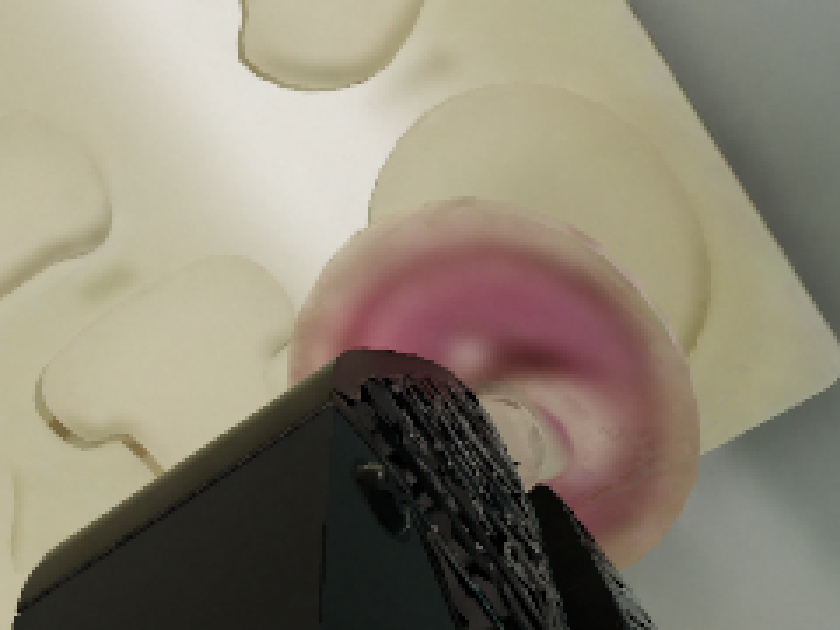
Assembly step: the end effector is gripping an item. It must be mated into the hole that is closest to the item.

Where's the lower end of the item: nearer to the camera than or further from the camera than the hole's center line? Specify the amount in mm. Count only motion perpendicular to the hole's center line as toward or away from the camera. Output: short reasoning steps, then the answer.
Leading end at [499, 396], hole at [536, 264]
Gap along the axis ≈ 35.2 mm
Pushed straight in, it lands at [528, 291]
Its miss has a component of 28.7 px further from the camera
Scale that way ≈ 7.76 px/mm
Offset = 28.7 / 7.76 = 3.7 mm
Answer: further, 3.7 mm
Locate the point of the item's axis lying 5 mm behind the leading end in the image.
[494, 418]
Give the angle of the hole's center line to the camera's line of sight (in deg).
17°
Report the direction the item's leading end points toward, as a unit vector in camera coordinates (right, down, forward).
[0.15, -0.44, 0.89]
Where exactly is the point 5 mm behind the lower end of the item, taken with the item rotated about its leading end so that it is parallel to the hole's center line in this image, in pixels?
[493, 414]
